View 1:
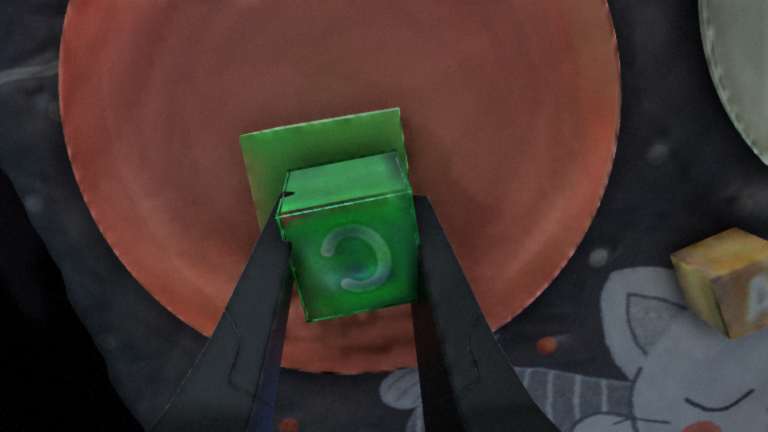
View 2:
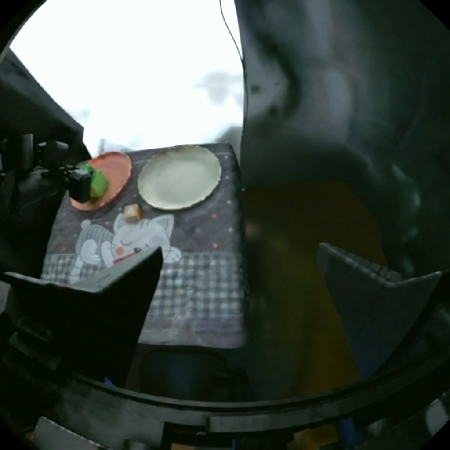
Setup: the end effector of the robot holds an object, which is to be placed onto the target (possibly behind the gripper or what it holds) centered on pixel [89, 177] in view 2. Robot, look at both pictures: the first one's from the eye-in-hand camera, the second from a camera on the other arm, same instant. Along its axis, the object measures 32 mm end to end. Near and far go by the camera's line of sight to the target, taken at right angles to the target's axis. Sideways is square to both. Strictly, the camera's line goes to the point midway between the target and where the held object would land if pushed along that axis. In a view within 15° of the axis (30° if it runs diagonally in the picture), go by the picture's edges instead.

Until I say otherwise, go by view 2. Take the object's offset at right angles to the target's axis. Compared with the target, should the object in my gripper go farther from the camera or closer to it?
It should go farther from the camera.
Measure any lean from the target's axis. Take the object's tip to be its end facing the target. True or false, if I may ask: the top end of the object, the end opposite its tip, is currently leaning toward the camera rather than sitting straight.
True
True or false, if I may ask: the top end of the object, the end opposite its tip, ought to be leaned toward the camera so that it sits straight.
False
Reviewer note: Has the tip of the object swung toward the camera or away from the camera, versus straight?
The tip has swung 9° away from the camera.
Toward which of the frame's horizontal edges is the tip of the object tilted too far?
Toward the top edge
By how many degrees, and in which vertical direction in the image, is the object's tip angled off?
6° up
